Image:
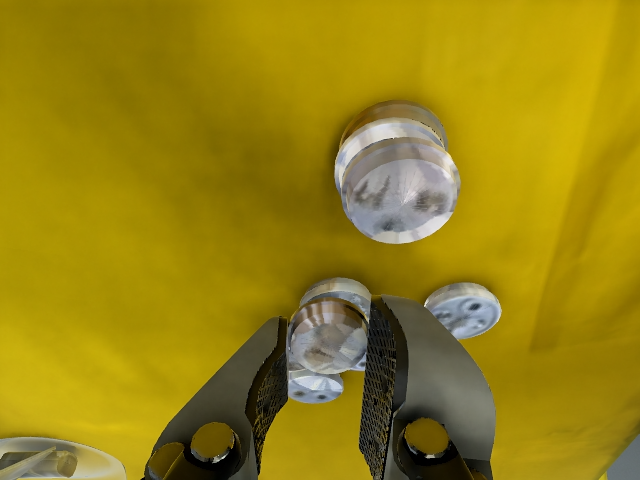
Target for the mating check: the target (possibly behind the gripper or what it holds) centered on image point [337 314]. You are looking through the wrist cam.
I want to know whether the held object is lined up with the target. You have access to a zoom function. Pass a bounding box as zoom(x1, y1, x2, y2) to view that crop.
zoom(230, 200, 400, 370)
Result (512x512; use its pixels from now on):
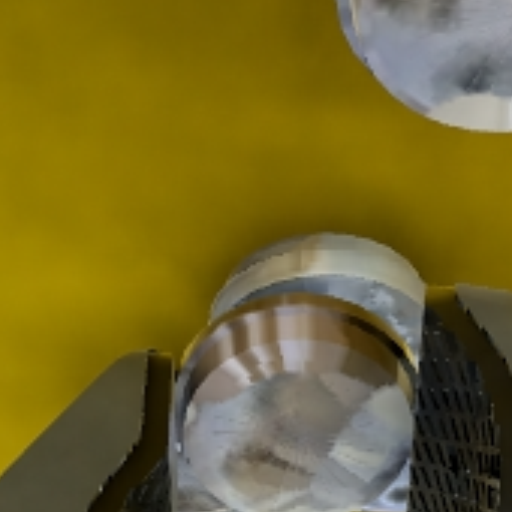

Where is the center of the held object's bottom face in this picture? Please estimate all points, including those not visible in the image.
[297, 395]

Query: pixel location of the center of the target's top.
[324, 345]

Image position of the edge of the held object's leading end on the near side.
[292, 289]

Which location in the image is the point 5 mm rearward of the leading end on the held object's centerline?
[298, 425]

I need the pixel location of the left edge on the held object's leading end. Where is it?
[172, 399]

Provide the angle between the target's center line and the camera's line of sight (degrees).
53.9 deg

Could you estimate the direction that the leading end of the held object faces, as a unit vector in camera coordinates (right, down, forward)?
[-0.01, -0.41, 0.91]

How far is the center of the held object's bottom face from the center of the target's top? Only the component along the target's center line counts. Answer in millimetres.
8.4 mm

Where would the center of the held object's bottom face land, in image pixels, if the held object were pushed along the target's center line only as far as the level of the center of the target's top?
[296, 330]

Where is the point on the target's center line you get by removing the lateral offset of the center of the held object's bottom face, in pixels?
[327, 410]

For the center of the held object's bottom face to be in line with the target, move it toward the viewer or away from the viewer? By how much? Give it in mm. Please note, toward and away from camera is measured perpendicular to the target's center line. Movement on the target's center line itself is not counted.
Away, 3.0 mm

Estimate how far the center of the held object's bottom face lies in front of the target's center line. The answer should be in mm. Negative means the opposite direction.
+3.0

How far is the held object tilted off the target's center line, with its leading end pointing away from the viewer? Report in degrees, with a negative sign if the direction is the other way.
+19.1

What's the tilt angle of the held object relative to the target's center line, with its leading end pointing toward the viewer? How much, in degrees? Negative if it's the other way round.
-19.1
